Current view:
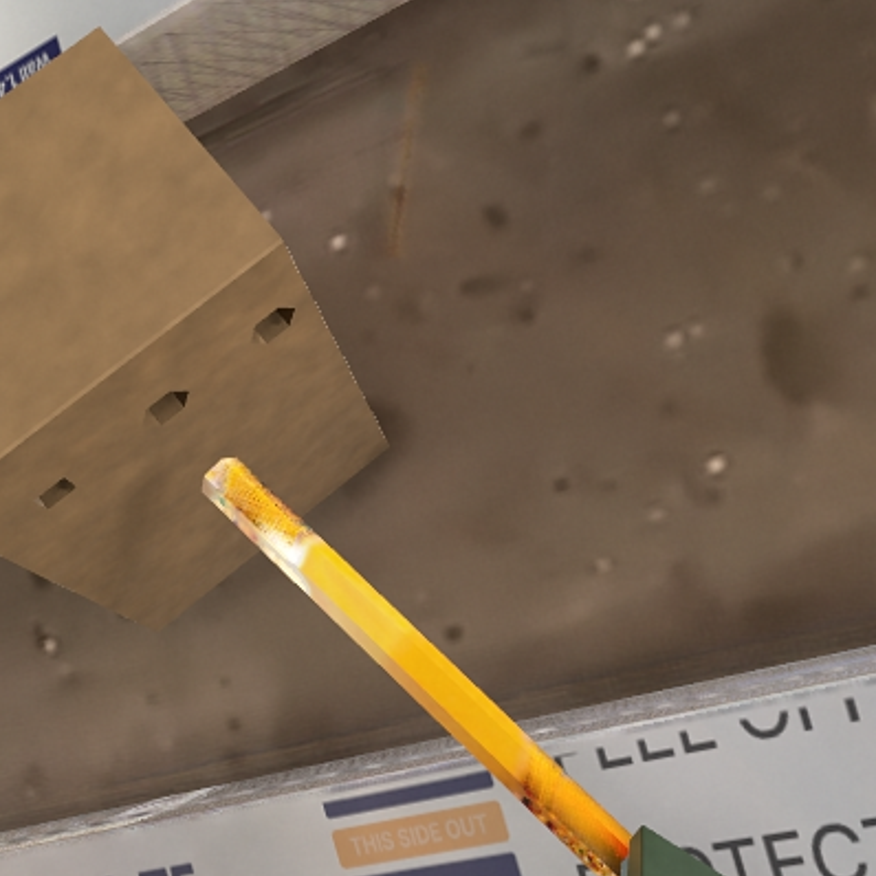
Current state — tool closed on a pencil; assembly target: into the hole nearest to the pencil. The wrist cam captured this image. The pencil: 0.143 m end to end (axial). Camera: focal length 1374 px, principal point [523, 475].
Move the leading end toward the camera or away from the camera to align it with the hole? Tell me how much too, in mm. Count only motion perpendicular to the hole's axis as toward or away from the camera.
Toward, 1.8 mm

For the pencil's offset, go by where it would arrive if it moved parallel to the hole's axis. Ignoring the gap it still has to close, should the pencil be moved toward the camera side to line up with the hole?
Yes

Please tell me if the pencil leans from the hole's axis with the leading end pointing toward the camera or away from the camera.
Away

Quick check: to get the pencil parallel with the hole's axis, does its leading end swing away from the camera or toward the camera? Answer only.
Toward

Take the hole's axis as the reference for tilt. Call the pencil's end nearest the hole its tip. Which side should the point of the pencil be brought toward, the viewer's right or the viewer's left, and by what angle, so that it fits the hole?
The viewer's right, 6.7°

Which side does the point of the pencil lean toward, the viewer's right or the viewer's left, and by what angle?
The viewer's left, 6.7°
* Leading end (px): [218, 474]
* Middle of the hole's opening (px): [165, 408]
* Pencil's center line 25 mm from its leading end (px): [318, 570]
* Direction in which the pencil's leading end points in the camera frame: [-0.72, -0.64, 0.26]
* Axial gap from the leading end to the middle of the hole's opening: 14.8 mm
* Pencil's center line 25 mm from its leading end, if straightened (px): [306, 584]
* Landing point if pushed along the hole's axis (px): [168, 411]
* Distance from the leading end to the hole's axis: 1.8 mm
